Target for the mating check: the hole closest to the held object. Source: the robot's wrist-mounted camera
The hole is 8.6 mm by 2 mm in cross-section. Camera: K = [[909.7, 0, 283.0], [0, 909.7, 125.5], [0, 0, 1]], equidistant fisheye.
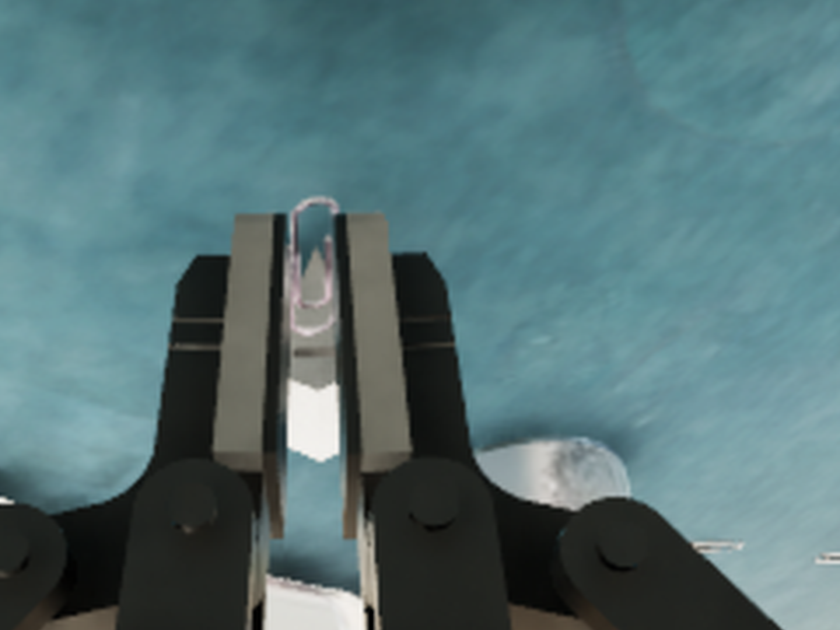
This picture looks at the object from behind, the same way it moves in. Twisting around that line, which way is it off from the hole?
Counterclockwise.
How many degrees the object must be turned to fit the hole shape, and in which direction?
12° clockwise
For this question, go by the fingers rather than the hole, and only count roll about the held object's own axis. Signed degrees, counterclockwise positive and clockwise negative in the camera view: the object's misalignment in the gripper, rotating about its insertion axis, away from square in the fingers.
12°
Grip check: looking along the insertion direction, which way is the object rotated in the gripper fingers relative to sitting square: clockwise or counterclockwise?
Counterclockwise
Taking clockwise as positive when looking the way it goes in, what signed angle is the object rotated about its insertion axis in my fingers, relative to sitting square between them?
-12°
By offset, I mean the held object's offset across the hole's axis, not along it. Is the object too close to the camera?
Yes.
